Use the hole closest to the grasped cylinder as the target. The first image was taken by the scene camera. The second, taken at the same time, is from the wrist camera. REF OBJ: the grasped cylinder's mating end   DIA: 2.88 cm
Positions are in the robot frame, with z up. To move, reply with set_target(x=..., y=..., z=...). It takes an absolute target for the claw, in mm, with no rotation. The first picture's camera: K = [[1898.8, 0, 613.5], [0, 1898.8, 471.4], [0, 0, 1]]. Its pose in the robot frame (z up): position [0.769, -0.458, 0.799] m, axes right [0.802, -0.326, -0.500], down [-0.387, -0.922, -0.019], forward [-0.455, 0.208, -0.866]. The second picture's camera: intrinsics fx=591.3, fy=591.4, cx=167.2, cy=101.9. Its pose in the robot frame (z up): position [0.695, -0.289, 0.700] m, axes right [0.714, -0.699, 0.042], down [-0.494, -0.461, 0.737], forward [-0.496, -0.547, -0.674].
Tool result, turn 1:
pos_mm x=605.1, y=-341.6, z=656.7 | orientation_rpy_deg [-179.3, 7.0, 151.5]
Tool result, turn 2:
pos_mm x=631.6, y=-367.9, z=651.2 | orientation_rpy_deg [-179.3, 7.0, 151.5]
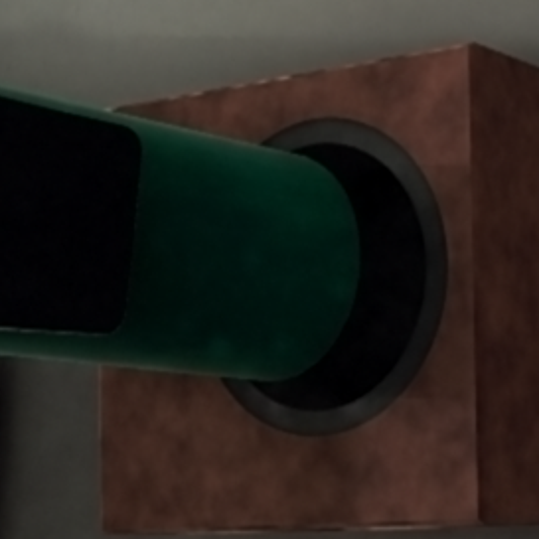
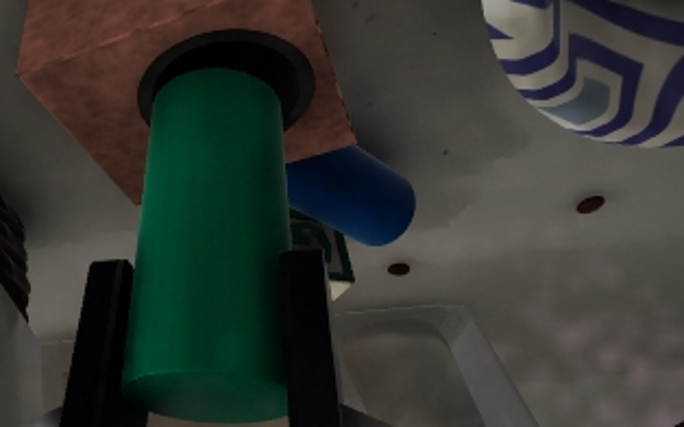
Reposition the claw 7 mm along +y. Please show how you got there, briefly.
Now at x=631.6, y=-367.9, z=651.2
Move by x=0.0, y=7.0, z=0.0
x: 631.6 + 0.0 = 631.6
y: -367.9 + 7.0 = -360.9
z: 651.2 + 0.0 = 651.2
=> set_target(x=631.6, y=-360.9, z=651.2)
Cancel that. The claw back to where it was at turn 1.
set_target(x=605.1, y=-341.6, z=656.7)
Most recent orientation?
[-179.3, 7.0, 151.5]
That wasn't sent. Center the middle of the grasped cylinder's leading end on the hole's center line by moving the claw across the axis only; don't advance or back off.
set_target(x=633.6, y=-369.6, z=651.2)
